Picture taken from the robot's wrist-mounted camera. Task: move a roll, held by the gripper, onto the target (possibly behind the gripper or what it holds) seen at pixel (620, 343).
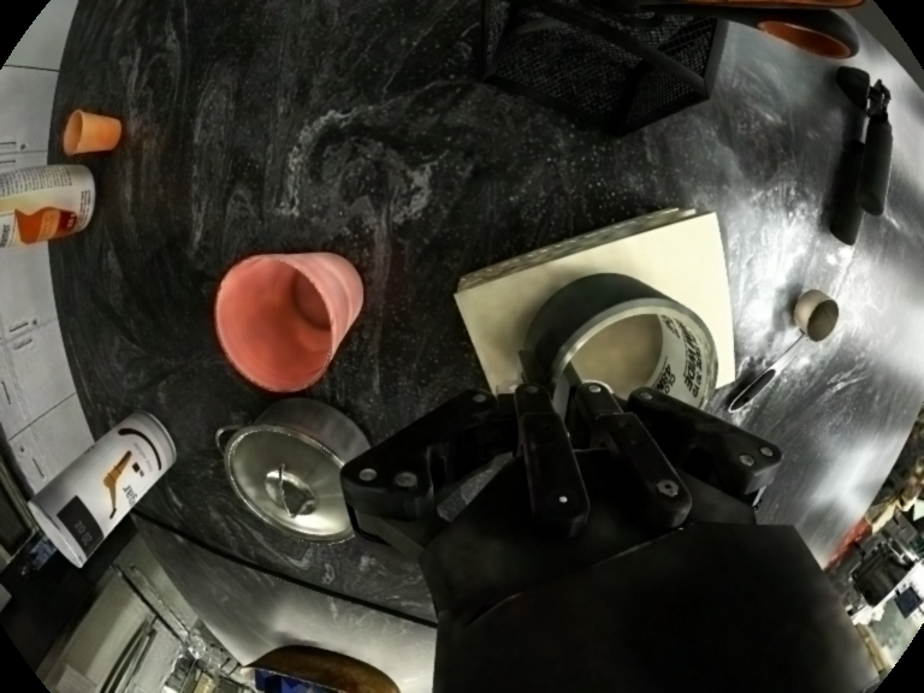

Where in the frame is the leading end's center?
(601, 351)
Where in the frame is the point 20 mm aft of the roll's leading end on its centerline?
(614, 367)
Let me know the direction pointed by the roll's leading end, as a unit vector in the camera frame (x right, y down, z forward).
[0.03, -0.38, 0.93]
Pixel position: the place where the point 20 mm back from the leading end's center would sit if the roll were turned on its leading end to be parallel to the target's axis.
(613, 366)
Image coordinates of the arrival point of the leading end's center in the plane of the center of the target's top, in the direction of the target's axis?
(599, 349)
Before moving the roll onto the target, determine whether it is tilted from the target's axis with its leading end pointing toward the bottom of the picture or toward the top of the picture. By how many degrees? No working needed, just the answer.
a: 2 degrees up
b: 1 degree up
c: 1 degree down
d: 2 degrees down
a
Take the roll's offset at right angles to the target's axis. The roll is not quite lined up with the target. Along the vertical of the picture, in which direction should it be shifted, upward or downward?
Upward
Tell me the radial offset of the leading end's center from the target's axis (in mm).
12.6
